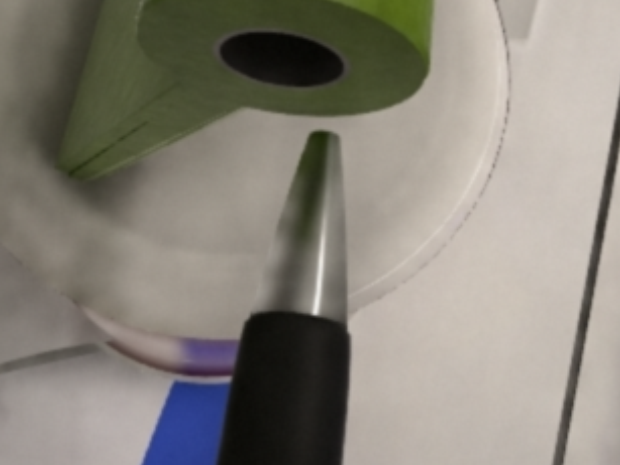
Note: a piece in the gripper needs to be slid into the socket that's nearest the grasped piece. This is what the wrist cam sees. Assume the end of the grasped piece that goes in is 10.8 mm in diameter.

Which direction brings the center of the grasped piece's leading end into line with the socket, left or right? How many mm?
Left, 5.3 mm
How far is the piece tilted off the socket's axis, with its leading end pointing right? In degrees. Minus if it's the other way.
0
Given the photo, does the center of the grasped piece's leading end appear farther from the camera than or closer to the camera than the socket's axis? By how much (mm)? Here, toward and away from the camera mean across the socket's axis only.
Farther, 11.2 mm
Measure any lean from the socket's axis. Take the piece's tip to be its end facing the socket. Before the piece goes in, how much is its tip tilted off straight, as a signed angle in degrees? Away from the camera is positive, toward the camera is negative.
+4°
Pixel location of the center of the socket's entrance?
[281, 61]
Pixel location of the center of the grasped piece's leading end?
[324, 137]
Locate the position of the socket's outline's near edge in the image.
[284, 33]
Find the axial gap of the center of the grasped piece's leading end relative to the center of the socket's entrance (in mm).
2.8 mm
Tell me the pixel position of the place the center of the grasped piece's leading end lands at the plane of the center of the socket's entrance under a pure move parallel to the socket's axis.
[328, 111]
